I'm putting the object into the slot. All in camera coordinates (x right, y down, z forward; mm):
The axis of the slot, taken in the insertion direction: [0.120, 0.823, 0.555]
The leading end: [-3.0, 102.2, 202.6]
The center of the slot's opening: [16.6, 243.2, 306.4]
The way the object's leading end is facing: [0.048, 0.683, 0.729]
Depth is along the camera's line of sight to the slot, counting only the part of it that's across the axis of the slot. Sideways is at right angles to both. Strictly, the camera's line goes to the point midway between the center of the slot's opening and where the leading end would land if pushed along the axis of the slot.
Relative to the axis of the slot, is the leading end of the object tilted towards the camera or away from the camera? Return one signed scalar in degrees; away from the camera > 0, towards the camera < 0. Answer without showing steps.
13.4
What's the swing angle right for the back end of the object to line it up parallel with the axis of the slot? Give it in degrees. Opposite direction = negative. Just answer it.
-0.9
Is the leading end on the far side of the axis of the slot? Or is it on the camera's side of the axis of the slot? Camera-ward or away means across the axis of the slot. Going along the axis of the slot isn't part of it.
Camera's side
